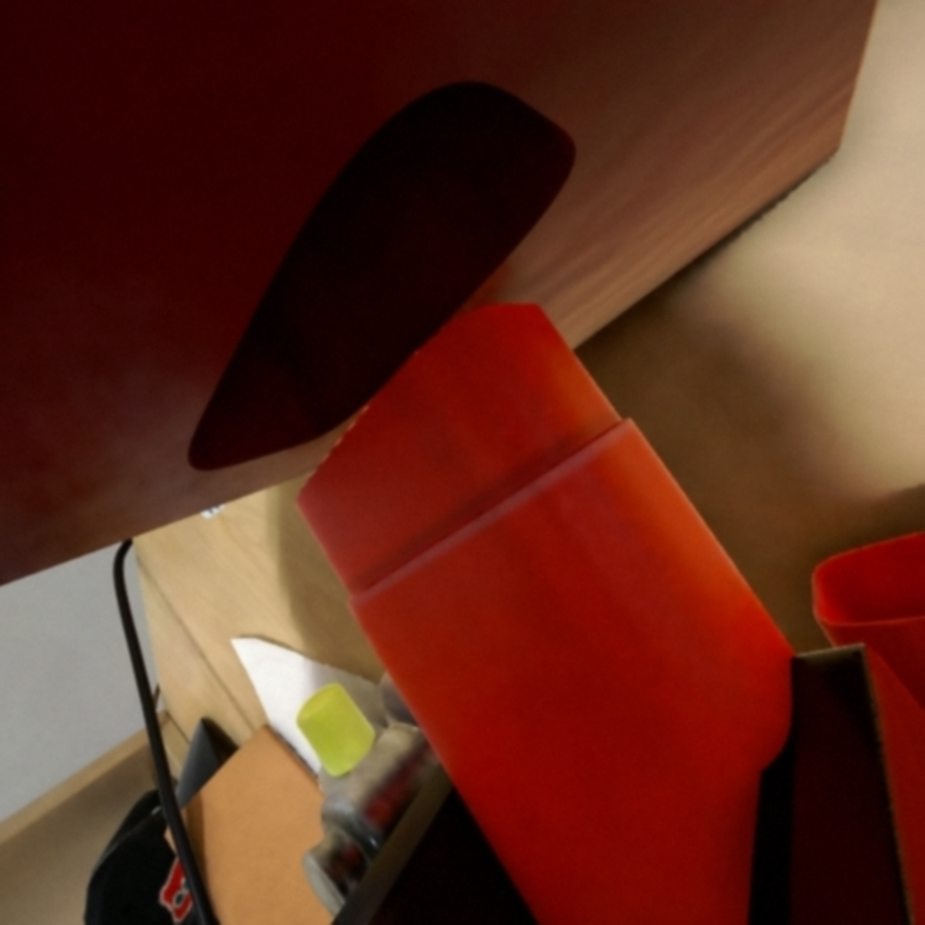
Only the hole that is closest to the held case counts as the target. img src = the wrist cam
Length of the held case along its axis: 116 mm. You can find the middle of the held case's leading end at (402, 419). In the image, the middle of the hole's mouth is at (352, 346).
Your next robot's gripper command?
Swing the held case's back end 3.1° further from the camera, pivoting on its leading end. Shift the held case 0.5 mm to the left and 16.6 mm nearer to the camera. Then guide it straight in.
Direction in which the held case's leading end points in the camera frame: [-0.54, -0.83, 0.12]
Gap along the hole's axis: 4.0 mm
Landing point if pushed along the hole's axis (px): (386, 392)
